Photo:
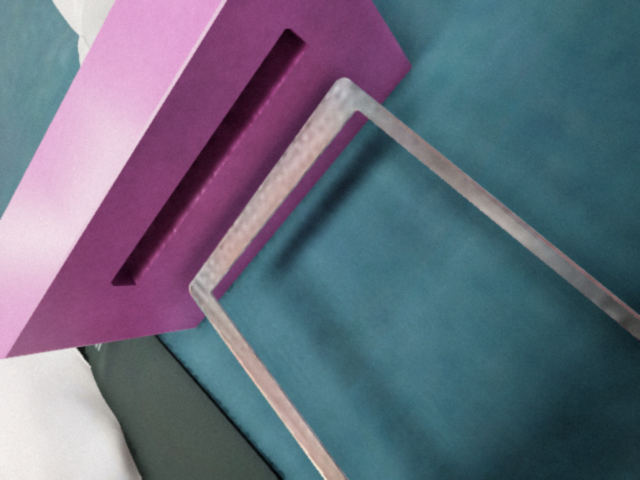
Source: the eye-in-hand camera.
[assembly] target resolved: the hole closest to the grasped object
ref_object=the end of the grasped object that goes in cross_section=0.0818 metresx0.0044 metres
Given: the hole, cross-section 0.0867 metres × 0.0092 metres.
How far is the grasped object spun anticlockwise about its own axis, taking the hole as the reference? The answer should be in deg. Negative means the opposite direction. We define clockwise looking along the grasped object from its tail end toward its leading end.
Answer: 0
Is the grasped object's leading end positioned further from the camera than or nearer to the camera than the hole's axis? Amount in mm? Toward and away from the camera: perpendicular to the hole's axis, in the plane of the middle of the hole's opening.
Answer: 14 mm further
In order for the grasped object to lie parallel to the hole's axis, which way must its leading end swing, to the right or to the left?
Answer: right
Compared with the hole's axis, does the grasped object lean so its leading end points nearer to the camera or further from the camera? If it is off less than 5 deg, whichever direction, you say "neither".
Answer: neither
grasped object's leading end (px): (258, 193)
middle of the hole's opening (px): (199, 176)
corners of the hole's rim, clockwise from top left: (288, 24), (309, 45), (136, 285), (108, 286)
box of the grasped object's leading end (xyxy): [185, 73, 345, 288]
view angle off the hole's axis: 49 deg
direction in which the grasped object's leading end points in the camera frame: [-0.65, -0.67, 0.34]
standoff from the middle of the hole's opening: 6 mm
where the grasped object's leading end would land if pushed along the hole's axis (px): (248, 181)
